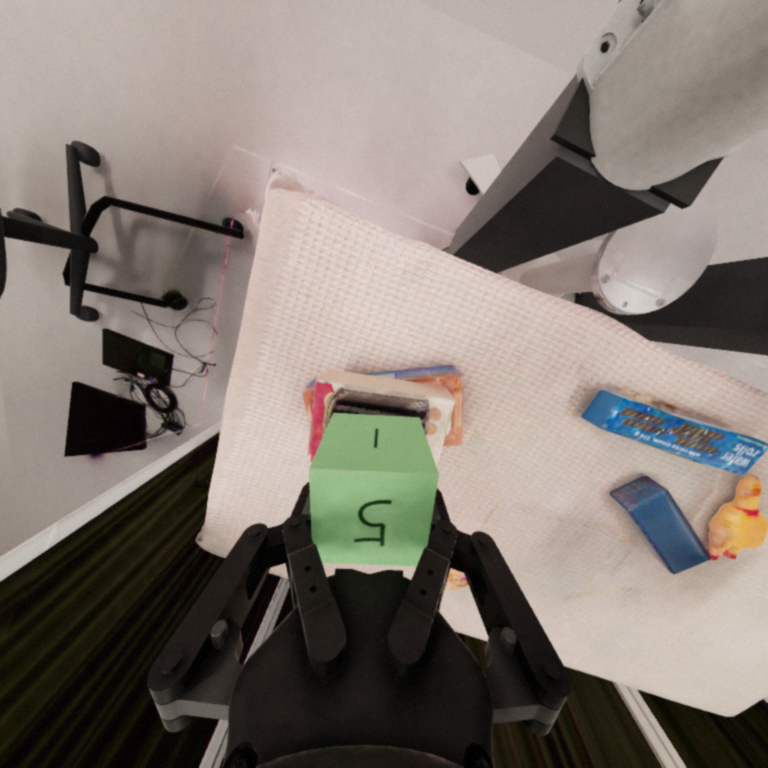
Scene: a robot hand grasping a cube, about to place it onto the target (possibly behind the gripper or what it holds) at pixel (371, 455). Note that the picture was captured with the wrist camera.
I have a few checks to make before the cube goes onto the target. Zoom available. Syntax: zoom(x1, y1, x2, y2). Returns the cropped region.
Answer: zoom(250, 350, 480, 580)
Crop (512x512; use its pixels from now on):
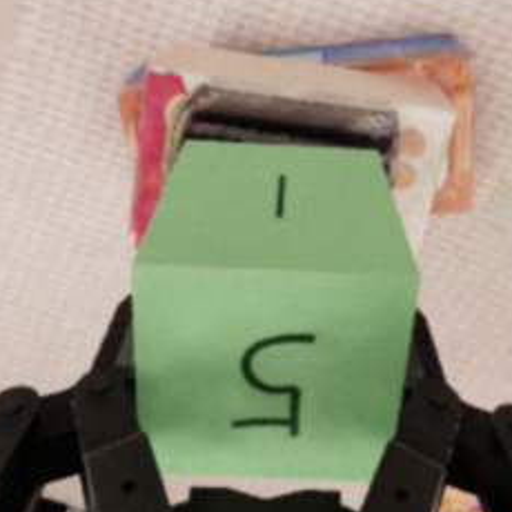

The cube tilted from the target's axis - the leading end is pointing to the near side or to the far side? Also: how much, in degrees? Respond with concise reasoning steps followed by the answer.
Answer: If it were straight, the cube would be seen about 33° from end-on
It's seen about 34° from end-on
Its rear end leans 34 - 33 = 1° to the far side, so its leading end points to the near side
Final answer: 1° to the near side

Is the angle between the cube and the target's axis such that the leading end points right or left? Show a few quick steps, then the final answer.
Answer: Leading end at (277, 227)
50 mm back along its center line: (272, 327)
If it were straight, that would be at (263, 323)
The difference has a component of 9.8 px right
At about 3.45 px/mm, that's 9.8 / 3.45 = 2.8 mm
Its rear end leans asin(2.8 / 50) = 3° that way, so its leading end points left
Final answer: left

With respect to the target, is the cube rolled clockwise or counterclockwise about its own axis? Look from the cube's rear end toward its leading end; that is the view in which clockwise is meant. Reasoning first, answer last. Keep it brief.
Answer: Across its leading end, its midline runs from (185, 222) to (368, 231)
Matched to the target, that would run from (185, 217) to (367, 236)
So it's rolled about 4° counterclockwise
Final answer: counterclockwise

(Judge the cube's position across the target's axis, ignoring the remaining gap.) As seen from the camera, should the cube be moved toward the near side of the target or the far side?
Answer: far

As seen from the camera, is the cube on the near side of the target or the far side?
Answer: near

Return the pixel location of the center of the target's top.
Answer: (269, 233)

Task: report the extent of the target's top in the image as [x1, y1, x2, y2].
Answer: [153, 128, 399, 328]

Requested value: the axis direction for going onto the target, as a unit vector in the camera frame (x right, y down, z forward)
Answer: [0.04, -0.29, 0.96]

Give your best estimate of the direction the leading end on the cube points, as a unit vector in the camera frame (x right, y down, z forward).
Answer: [-0.01, -0.31, 0.95]

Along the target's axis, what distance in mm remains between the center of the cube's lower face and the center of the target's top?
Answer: 8.5 mm

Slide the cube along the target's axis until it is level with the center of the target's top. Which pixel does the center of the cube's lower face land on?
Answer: (279, 215)

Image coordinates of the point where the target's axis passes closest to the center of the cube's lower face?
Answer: (267, 246)
